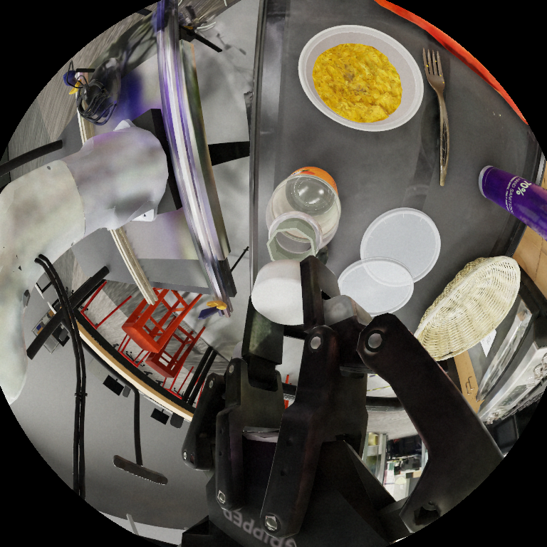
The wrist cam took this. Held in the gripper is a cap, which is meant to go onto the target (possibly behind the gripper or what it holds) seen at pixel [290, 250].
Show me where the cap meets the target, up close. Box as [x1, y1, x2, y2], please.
[200, 180, 360, 340]
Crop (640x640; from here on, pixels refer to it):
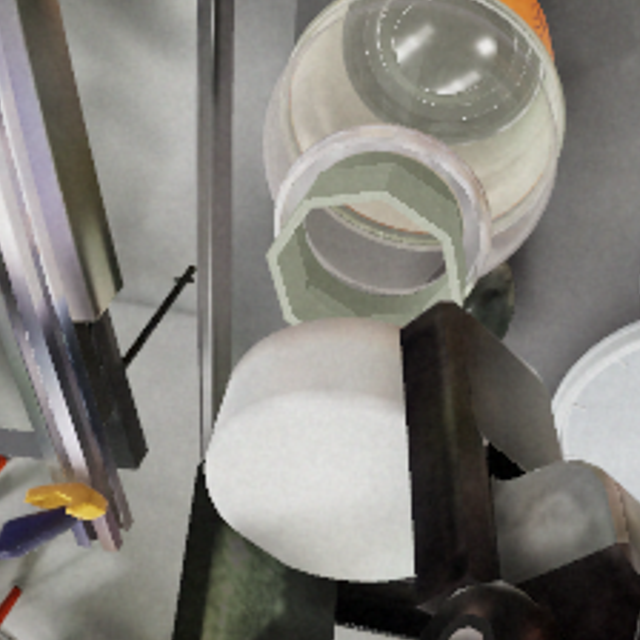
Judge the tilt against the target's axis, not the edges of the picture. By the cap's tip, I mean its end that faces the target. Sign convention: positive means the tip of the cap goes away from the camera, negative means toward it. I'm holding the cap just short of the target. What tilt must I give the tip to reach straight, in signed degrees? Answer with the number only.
3
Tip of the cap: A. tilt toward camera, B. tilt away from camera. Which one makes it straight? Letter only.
B
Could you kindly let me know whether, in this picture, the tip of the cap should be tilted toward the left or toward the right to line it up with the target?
The tip should be tilted toward the right.
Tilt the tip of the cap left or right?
Right
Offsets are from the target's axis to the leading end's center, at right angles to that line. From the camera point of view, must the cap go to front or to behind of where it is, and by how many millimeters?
To front, 8.2 mm
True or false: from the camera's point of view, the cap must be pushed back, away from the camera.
False
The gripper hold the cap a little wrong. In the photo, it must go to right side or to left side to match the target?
Left side
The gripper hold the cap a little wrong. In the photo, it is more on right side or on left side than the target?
Right side
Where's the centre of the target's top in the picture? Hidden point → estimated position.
(364, 280)
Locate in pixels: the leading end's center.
(357, 421)
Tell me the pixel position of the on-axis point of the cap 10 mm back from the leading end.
(346, 479)
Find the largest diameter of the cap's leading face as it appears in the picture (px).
266 px
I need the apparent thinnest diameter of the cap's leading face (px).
188 px
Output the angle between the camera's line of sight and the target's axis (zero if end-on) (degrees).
32 deg
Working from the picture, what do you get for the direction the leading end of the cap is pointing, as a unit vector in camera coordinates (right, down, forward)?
[0.18, -0.65, 0.74]
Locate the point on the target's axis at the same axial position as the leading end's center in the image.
(335, 362)
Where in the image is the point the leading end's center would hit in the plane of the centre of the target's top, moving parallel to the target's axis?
(381, 335)
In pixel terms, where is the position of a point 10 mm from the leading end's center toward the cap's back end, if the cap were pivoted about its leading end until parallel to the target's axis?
(341, 474)
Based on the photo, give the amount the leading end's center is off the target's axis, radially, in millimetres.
9.6 mm
